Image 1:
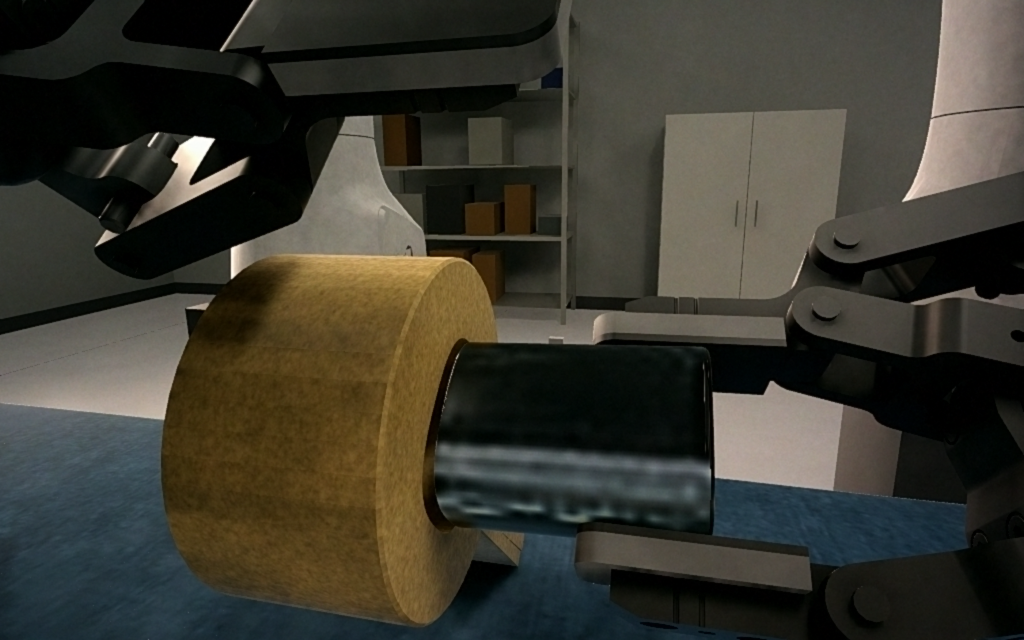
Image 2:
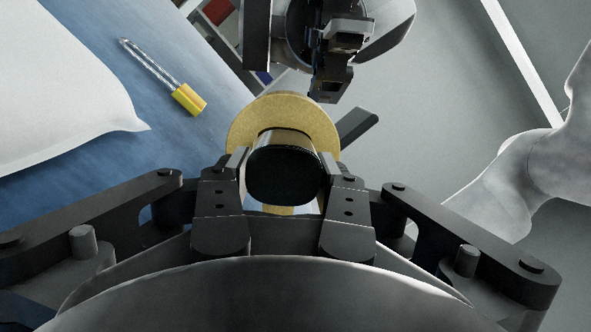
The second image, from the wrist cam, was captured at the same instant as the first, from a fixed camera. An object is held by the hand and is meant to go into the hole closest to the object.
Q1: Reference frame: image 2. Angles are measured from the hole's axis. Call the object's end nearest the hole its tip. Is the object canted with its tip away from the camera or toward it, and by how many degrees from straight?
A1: Tip away from the camera, 2.6°
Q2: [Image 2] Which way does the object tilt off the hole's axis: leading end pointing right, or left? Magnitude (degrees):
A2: Left, 0.9 degrees
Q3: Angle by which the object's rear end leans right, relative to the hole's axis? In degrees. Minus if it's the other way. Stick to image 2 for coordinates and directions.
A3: 0.9
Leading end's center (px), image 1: (466, 432)
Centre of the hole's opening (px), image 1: (457, 433)
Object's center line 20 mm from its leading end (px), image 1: (558, 437)
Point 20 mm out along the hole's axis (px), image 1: (549, 442)
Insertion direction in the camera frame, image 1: [-0.97, -0.04, 0.23]
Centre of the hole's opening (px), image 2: (283, 152)
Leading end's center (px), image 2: (283, 154)
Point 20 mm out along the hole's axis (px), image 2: (282, 161)
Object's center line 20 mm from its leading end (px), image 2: (283, 161)
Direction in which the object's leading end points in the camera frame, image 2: [-0.04, -0.26, 0.96]
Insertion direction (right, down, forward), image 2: [-0.02, -0.31, 0.95]
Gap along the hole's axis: 1.9 mm
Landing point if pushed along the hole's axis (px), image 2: (283, 153)
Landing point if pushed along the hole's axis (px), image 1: (457, 431)
